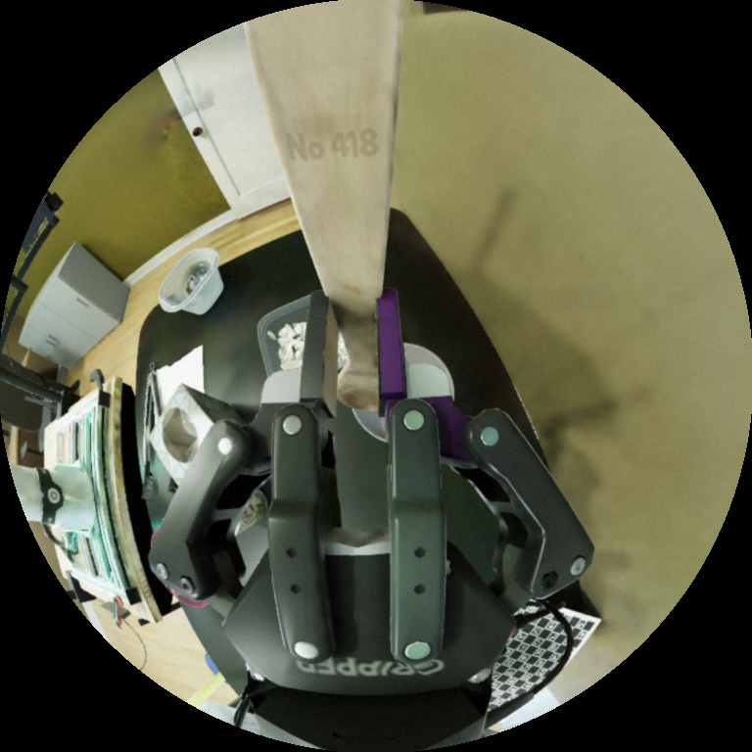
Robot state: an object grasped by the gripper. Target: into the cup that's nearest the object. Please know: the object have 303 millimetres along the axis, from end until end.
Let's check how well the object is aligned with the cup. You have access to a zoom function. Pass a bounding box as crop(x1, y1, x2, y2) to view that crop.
crop(230, 230, 550, 550)
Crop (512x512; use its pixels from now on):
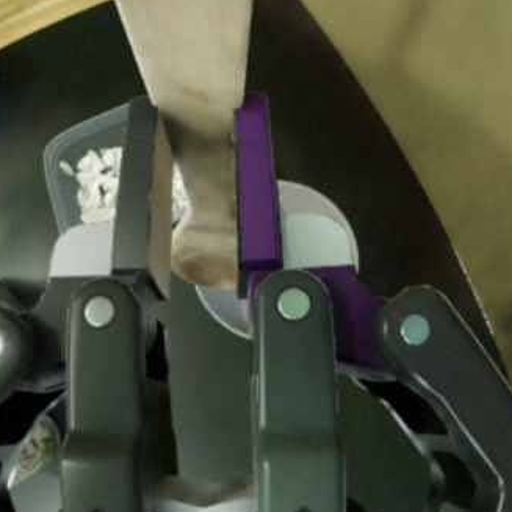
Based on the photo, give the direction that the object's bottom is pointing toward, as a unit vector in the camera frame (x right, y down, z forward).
[0.00, 0.31, 0.95]
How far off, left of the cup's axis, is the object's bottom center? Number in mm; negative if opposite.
31.9
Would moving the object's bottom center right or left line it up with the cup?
Right
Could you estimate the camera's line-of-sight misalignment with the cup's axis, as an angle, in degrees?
15°
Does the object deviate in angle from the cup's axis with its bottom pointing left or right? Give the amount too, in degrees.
Left, 4°
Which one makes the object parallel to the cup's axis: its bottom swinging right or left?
Right
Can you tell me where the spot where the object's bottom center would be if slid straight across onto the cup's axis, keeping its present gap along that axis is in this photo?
(275, 255)
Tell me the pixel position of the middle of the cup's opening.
(275, 257)
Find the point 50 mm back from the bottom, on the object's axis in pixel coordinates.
(216, 262)
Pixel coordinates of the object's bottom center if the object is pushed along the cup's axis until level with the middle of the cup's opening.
(220, 284)
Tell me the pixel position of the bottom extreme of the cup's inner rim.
(277, 339)
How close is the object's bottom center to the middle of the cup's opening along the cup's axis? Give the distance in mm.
Hard to tell at this size: probably 0 to 7 mm. A closer look would help.
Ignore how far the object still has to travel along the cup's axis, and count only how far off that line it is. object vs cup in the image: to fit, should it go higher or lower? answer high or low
high
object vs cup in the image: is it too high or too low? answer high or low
low
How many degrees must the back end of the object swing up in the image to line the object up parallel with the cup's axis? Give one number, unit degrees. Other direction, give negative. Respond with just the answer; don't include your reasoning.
1
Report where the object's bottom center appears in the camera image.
(219, 283)
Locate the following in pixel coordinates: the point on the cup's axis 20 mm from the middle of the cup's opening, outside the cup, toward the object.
(276, 247)
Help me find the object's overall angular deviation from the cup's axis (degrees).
4°
